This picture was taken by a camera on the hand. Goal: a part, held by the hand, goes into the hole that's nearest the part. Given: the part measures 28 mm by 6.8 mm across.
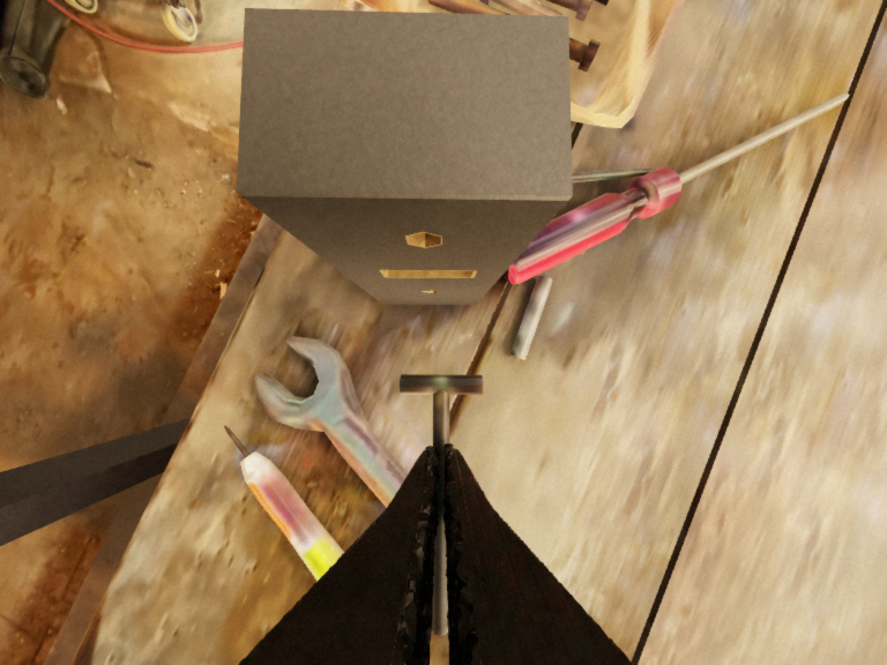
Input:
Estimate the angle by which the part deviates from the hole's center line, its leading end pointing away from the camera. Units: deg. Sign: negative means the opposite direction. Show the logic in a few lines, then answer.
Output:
Leading end at (441, 374)
50 mm back along its center line: (440, 527)
If it were straight, that would be at (440, 523)
The difference has a component of 3.7 px toward the camera
At about 1.97 px/mm, that's 3.7 / 1.97 = 1.9 mm
Its tail end leans asin(1.9 / 50) = 2° that way, so its leading end points away from the camera
=> +2
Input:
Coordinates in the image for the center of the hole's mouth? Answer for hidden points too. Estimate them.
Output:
(428, 274)
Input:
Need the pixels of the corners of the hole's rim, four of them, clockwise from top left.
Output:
(383, 270), (473, 271), (470, 277), (388, 277)
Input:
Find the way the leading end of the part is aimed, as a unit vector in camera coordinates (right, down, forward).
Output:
[0.00, -1.00, 0.09]
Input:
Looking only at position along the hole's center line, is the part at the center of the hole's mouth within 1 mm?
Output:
no
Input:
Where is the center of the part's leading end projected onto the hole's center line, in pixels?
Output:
(428, 374)
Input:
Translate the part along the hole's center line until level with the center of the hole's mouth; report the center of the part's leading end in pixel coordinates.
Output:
(441, 274)
